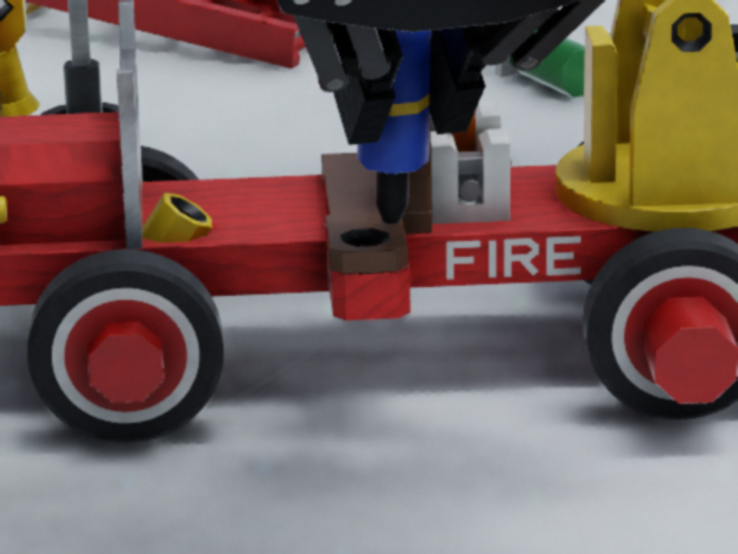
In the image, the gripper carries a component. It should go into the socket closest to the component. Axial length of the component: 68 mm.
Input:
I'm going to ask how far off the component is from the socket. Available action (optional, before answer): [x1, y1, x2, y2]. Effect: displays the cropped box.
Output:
[310, 100, 500, 290]
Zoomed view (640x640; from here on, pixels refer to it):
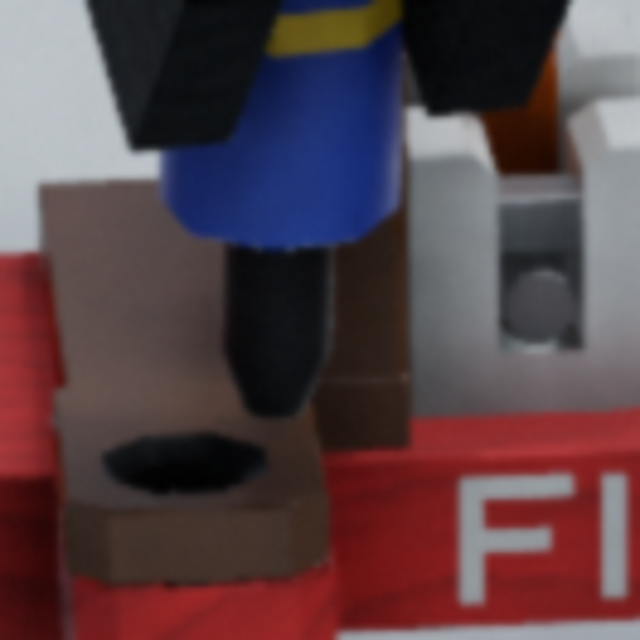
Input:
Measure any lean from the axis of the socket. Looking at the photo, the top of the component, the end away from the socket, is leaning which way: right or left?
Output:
right
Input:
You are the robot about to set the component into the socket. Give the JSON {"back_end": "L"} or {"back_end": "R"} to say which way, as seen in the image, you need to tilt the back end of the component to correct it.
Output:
{"back_end": "L"}
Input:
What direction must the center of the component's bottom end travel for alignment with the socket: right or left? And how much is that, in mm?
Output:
6.6 mm left
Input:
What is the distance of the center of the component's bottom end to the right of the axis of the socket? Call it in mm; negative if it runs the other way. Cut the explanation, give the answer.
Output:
6.6
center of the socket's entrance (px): (185, 464)
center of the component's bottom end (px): (274, 409)
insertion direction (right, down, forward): [0.02, 0.92, 0.38]
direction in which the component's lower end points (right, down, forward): [-0.02, 0.90, 0.43]
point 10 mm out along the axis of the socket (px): (181, 335)
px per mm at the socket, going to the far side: 5.1
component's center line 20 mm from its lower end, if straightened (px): (269, 149)
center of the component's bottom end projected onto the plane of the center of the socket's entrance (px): (275, 465)
